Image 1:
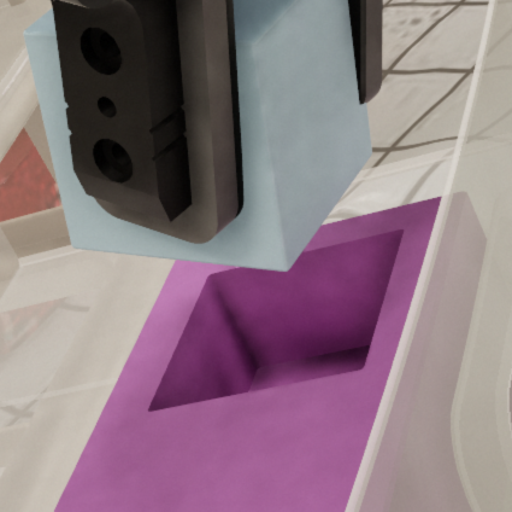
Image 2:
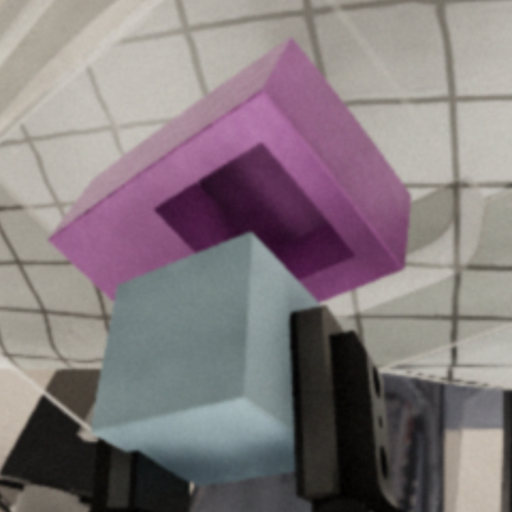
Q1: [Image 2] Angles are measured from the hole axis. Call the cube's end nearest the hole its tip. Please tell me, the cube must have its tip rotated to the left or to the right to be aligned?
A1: To the right.
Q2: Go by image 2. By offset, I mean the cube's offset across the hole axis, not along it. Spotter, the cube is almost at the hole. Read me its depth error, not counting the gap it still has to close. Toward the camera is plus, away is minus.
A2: -2 mm
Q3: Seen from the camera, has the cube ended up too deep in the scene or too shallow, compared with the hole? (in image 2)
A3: Too deep
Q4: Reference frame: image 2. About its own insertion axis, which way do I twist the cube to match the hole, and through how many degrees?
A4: Counterclockwise, through 9 degrees.
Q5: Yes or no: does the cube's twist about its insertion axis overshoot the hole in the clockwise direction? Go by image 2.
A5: Yes
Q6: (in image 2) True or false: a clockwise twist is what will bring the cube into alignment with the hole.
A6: False
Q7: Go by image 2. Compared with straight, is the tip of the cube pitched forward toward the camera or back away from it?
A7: The tip is pitched forward toward the camera.
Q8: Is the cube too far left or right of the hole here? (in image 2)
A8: right
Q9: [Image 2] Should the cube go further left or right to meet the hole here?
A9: left
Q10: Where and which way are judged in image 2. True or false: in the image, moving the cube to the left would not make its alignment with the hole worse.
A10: True
